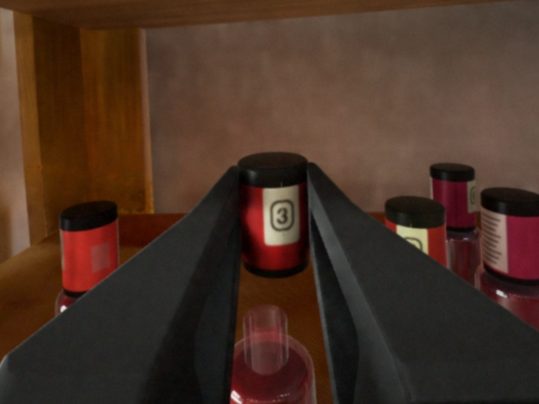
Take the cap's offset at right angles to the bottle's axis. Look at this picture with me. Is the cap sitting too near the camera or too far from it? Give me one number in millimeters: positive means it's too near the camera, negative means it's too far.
-6.7 mm
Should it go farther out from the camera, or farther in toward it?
Farther in toward the camera, 6.7 mm.
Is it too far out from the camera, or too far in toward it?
Too far out from the camera, 6.7 mm.
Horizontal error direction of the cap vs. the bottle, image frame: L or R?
R
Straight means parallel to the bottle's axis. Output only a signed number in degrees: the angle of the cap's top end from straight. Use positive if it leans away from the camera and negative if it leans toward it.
-3
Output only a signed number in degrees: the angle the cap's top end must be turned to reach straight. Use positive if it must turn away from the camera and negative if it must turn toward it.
3
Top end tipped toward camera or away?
toward
